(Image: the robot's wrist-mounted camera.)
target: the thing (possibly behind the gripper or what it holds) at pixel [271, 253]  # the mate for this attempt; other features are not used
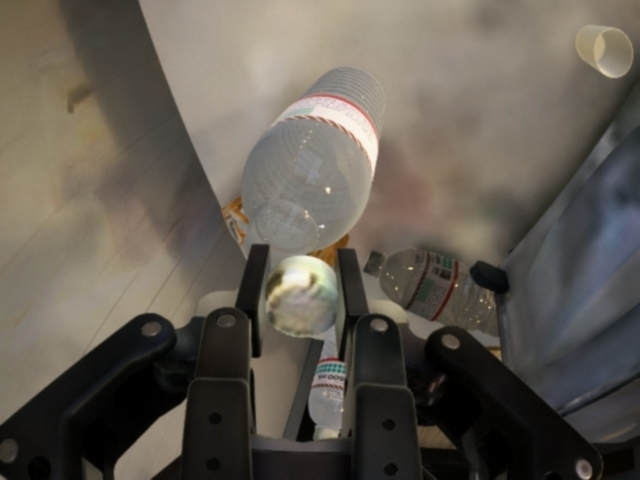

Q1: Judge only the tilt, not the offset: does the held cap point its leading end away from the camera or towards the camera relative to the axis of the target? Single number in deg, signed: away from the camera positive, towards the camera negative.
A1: +23
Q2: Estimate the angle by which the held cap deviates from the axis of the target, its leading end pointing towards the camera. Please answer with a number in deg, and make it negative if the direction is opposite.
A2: -23
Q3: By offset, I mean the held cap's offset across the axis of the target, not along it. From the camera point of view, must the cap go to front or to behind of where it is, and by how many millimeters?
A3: To front, 2.6 mm
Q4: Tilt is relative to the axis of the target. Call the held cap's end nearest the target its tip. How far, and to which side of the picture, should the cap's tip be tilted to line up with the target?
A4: 7° to the right
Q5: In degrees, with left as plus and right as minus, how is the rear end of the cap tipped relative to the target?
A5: -7°
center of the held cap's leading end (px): (302, 287)
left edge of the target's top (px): (242, 240)
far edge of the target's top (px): (265, 271)
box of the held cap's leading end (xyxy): [266, 255, 338, 316]
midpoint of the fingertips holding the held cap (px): (303, 266)
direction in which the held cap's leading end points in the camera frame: [-0.03, -0.40, 0.91]
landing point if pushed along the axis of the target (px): (307, 272)
